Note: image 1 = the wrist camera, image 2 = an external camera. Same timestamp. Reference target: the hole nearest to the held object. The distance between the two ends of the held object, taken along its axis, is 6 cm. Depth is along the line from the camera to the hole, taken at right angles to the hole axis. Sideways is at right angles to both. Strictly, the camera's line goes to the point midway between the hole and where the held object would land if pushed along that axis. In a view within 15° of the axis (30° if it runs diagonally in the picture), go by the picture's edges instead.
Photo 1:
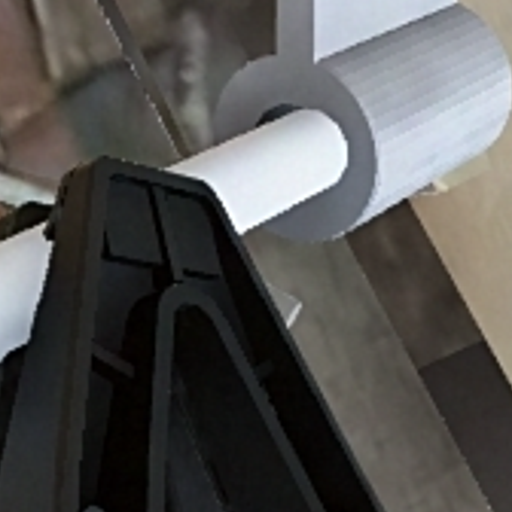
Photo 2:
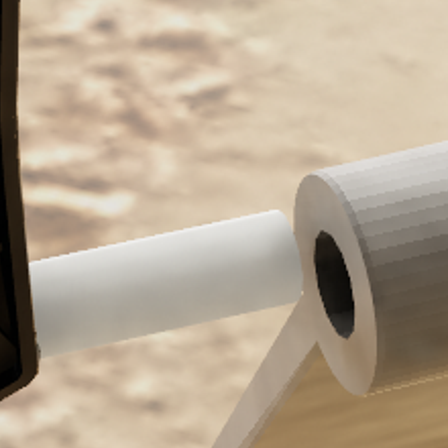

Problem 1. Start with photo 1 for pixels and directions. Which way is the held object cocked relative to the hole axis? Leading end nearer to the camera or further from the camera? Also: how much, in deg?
1° further

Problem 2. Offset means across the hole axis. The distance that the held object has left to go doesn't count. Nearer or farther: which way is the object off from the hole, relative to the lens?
Nearer

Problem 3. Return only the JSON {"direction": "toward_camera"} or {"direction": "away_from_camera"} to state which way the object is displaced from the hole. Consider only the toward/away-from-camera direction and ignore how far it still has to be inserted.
{"direction": "toward_camera"}

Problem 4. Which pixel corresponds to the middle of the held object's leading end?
(311, 148)

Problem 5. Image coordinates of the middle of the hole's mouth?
(292, 149)

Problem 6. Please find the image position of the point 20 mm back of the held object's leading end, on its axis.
(192, 206)

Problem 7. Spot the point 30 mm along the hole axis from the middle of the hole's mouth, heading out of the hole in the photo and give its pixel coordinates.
(101, 242)

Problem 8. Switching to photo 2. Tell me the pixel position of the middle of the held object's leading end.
(286, 255)

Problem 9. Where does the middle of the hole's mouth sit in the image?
(334, 284)

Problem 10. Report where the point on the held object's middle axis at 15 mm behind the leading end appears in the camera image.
(117, 292)

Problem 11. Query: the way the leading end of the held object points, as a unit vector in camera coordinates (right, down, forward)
[0.93, -0.20, 0.31]

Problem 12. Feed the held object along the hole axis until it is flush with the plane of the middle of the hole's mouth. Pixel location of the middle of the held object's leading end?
(317, 248)

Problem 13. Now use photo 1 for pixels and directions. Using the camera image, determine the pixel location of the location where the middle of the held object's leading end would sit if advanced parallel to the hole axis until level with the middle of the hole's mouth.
(325, 141)
